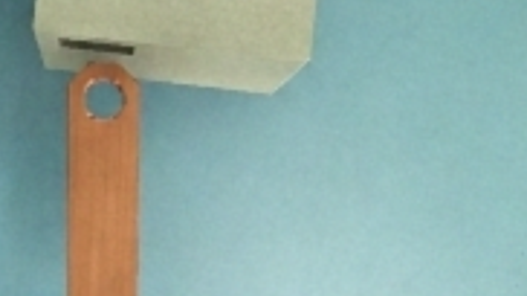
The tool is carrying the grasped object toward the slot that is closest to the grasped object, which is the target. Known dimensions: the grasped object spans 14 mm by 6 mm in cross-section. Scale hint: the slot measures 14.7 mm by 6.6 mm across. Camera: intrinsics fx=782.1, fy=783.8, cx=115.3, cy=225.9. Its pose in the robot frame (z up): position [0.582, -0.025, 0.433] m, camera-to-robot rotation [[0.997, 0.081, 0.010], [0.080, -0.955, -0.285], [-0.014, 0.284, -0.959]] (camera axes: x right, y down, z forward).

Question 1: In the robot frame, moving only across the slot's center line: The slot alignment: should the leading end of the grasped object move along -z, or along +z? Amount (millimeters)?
Hard to tell from this view: somewhere between 3 mm -z and 7 mm +z. A closer look or another angle would help.
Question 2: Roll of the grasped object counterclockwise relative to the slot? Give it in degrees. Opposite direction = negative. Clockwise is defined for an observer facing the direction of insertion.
-1
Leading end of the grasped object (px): (103, 63)
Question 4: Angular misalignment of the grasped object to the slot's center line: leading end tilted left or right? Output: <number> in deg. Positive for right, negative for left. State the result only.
-6
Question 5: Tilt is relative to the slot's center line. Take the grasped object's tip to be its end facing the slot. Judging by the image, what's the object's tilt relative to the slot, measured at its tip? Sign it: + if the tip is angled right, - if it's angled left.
-6°
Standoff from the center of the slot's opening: 2 mm
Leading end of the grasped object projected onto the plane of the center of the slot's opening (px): (105, 51)
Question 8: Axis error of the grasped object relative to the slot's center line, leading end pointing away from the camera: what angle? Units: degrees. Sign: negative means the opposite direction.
-8
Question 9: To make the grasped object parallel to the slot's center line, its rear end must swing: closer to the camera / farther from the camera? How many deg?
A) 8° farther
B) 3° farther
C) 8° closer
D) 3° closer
C
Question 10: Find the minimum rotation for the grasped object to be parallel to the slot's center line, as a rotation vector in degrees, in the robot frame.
[-9, -2, -6]
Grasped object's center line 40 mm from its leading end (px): (102, 265)
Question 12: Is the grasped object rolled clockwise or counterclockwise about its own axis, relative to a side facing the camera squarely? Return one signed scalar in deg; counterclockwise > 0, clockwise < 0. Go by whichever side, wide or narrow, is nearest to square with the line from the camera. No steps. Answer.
-1
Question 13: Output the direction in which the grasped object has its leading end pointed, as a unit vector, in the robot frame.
[-0.07, 0.98, -0.17]
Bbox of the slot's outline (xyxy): [57, 37, 135, 55]
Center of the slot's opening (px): (96, 46)
